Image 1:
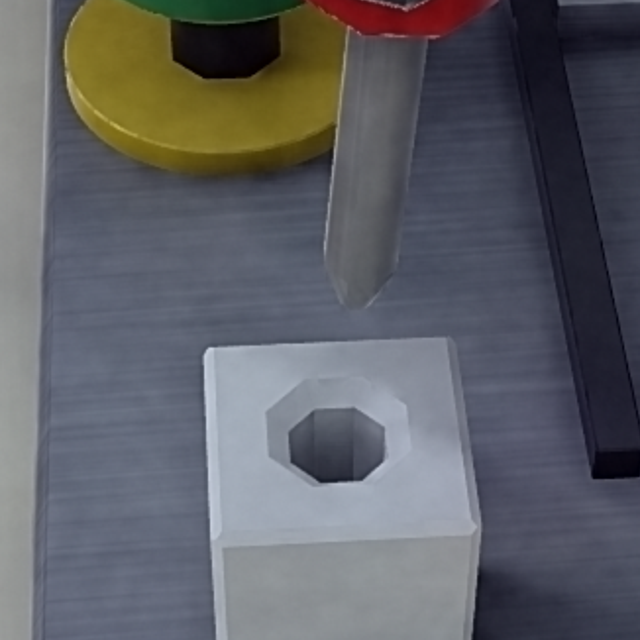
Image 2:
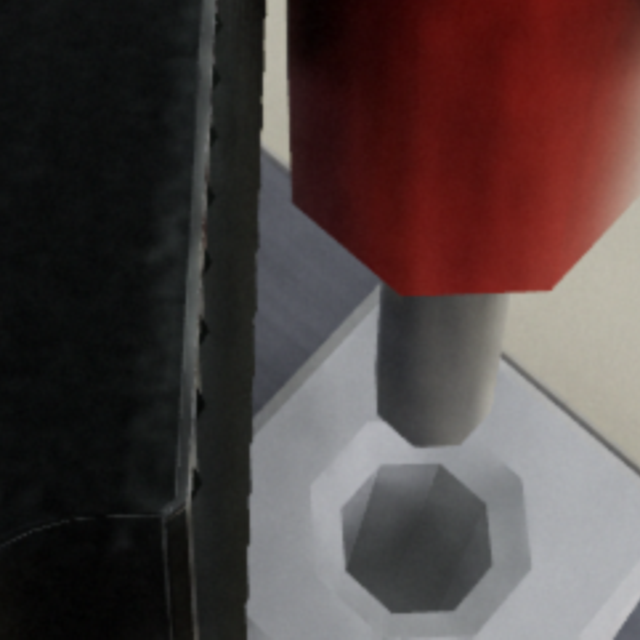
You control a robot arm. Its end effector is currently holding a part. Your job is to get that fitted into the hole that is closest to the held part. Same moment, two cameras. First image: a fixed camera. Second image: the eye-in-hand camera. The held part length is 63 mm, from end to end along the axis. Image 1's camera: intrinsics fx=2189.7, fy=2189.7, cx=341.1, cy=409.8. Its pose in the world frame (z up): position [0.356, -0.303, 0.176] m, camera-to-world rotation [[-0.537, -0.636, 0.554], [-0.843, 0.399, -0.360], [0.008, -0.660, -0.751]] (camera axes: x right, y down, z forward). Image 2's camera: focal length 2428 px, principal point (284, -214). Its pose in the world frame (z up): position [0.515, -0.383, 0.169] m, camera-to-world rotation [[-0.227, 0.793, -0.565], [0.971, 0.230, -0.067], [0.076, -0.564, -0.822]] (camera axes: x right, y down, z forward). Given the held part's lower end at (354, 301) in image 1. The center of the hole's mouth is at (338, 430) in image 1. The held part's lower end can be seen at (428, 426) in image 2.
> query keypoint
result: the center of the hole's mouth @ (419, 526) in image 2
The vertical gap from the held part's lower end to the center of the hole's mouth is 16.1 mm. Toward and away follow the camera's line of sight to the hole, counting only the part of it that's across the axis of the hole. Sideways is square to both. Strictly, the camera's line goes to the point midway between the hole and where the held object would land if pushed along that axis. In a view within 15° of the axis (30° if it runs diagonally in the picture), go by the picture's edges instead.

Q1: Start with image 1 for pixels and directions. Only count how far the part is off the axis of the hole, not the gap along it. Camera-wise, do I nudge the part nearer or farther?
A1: nearer
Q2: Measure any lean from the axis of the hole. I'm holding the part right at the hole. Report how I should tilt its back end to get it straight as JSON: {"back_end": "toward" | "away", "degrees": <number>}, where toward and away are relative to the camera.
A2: {"back_end": "toward", "degrees": 2}
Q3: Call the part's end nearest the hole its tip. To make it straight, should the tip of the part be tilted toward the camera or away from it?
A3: The tip should be tilted 2° away from the camera.
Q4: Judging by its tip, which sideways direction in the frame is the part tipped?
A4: Left
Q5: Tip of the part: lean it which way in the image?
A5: Right
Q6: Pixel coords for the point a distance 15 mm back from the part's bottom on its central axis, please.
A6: (371, 167)
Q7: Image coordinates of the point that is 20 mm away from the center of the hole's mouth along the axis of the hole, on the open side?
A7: (340, 275)
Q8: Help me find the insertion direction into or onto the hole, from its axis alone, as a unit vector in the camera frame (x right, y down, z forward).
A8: [-0.01, 0.66, 0.75]
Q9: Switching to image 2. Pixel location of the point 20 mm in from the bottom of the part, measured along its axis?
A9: (446, 270)
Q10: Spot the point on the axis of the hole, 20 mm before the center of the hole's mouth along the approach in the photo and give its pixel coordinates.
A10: (465, 408)
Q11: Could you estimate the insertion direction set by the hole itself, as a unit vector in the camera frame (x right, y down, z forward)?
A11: [-0.08, 0.56, 0.82]
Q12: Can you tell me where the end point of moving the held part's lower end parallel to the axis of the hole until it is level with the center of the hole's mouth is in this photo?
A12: (395, 519)
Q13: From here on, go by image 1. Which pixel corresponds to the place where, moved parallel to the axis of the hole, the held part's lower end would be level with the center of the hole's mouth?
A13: (352, 424)
